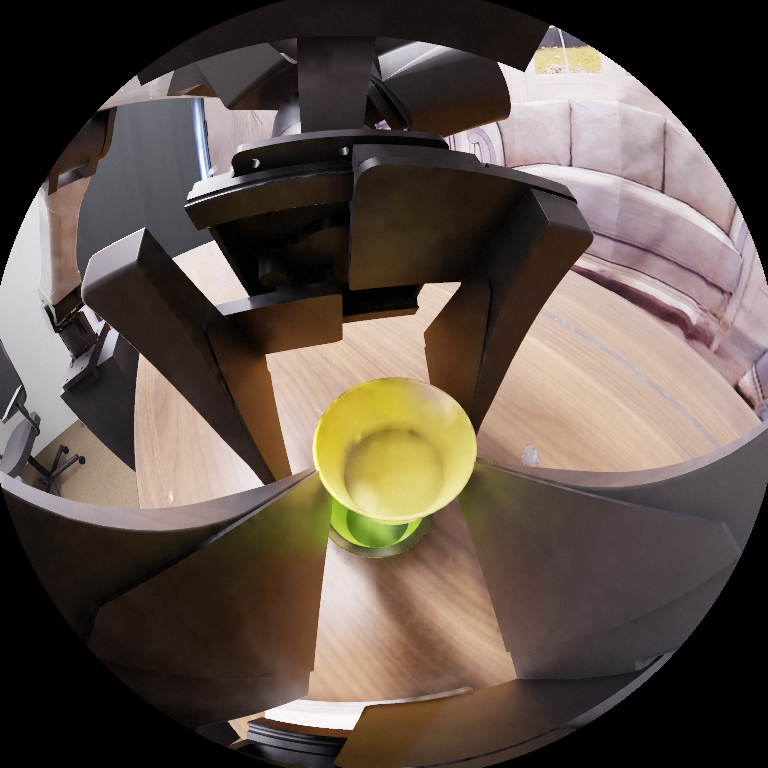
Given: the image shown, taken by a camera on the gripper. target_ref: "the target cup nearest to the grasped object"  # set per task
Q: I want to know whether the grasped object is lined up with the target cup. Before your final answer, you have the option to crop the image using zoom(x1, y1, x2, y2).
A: zoom(250, 360, 480, 590)
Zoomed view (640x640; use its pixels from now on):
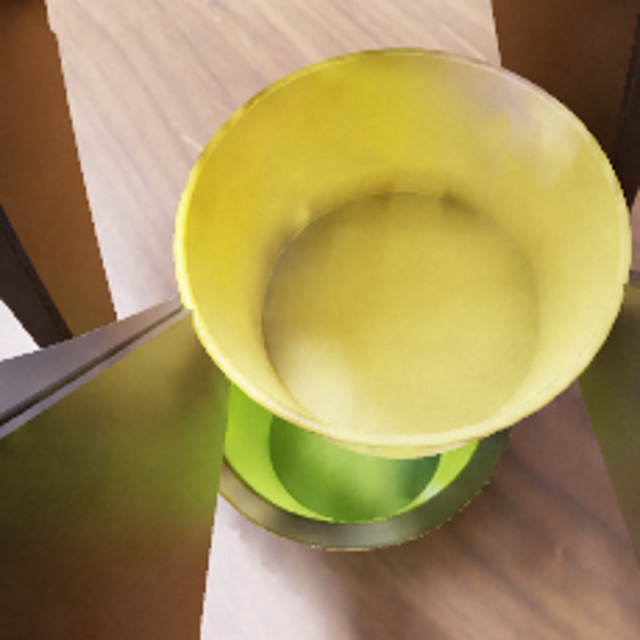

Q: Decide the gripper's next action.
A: Swing the grasped object's tail end 3° away from the camera, pivoting on its lower end. Shift the grasped object 8.6 mm left and 2.4 mm toward the camera. Then guide it straight in.

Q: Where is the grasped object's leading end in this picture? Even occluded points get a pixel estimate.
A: (401, 314)

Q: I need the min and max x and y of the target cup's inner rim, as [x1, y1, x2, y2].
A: [208, 263, 490, 521]

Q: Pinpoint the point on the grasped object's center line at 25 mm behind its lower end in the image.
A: (402, 231)

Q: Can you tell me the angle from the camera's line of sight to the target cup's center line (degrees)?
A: 20°

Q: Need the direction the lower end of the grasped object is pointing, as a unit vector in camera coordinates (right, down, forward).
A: [0.02, 0.66, 0.75]

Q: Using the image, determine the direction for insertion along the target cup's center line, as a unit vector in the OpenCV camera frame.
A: [0.01, 0.70, 0.72]

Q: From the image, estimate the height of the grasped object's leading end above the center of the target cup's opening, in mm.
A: 22.3 mm

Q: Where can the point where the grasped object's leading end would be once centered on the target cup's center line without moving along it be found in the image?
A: (341, 331)

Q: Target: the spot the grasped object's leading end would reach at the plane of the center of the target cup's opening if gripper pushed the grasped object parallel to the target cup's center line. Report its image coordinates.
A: (398, 370)

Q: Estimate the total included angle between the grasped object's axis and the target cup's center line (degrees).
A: 3°
